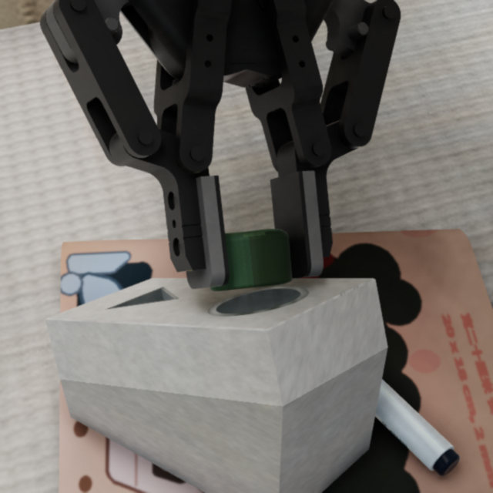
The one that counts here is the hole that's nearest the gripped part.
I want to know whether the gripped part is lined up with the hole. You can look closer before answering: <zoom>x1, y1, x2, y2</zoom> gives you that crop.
<zoom>150, 180, 340, 370</zoom>
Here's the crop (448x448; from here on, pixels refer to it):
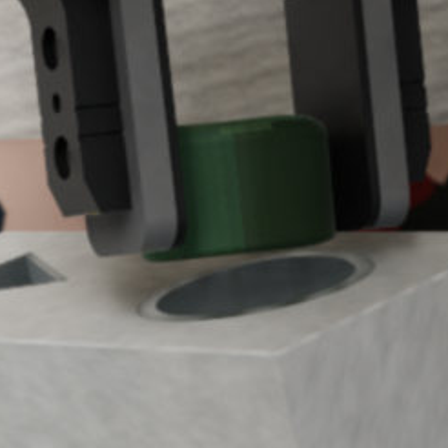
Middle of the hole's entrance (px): [256, 284]
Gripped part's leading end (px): [241, 253]
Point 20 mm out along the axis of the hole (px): [230, 158]
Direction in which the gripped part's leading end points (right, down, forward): [0.10, 0.99, -0.02]
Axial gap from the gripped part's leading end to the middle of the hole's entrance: 5.1 mm
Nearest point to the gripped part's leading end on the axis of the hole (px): [250, 252]
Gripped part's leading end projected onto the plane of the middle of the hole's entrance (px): [247, 285]
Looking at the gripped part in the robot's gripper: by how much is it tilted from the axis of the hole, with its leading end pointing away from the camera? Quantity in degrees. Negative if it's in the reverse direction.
-11.0
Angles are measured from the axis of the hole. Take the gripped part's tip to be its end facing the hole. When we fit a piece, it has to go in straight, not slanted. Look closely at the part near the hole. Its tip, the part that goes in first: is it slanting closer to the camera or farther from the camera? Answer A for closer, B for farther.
A
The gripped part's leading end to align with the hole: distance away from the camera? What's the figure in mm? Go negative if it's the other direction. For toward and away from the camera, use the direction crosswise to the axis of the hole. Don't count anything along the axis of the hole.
-0.9
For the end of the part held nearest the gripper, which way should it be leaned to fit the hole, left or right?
left
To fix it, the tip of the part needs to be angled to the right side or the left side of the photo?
It needs to be angled to the right side.
